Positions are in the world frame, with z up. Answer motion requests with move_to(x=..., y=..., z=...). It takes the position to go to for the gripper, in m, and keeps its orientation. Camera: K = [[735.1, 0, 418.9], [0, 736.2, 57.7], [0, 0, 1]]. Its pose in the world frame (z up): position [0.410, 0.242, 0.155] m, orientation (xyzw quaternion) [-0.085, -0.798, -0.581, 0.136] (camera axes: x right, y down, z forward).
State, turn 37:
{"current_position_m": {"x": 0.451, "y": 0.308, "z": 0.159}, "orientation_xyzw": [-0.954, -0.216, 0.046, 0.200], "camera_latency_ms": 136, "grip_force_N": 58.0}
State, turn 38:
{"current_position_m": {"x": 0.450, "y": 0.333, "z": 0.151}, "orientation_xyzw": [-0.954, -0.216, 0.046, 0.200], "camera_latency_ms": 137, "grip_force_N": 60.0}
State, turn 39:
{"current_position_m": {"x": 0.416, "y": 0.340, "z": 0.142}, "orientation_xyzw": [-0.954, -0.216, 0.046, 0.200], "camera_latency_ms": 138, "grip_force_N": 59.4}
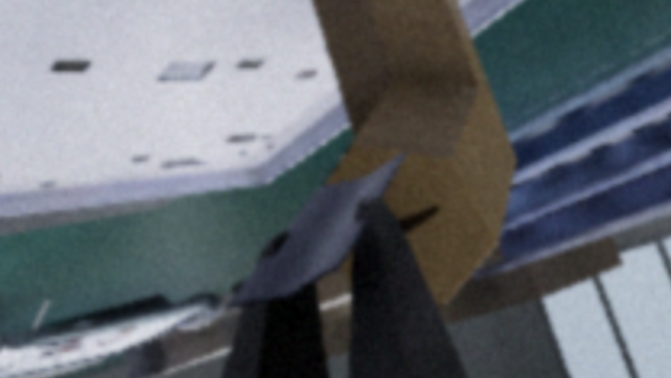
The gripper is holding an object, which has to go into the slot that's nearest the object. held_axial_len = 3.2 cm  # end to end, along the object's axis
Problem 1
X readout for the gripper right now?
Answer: 0.416 m

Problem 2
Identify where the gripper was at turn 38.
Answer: {"x": 0.450, "y": 0.333, "z": 0.151}
